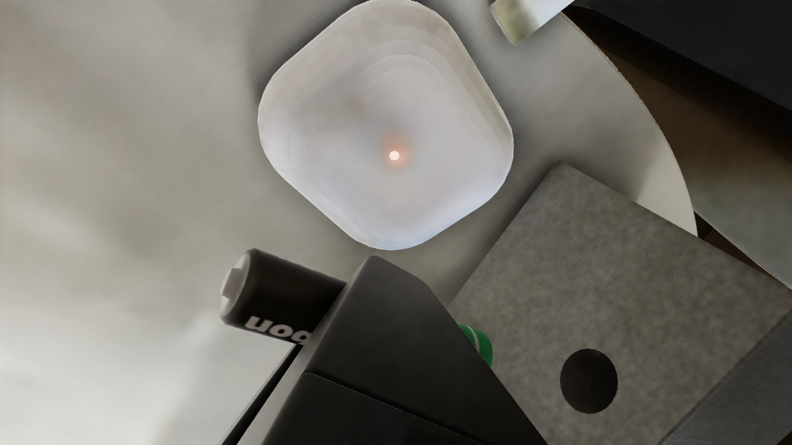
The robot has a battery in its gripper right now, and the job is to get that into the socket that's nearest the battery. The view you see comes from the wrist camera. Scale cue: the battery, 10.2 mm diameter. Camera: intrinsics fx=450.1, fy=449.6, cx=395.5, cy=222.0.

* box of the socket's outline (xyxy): [560, 348, 617, 413]
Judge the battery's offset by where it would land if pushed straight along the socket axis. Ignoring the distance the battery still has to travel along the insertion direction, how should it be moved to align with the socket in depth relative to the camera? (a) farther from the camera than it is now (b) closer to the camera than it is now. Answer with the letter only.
b
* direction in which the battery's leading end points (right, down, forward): [0.79, 0.37, 0.49]
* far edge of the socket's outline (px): [561, 371]
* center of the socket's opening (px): [587, 380]
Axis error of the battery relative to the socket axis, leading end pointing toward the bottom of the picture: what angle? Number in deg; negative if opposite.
-0.5
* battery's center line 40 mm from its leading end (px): [258, 291]
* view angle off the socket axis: 33.4°
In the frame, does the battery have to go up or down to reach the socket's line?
It has to go up in the frame.
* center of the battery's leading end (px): [472, 359]
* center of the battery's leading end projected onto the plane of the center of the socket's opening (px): [580, 395]
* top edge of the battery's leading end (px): [481, 330]
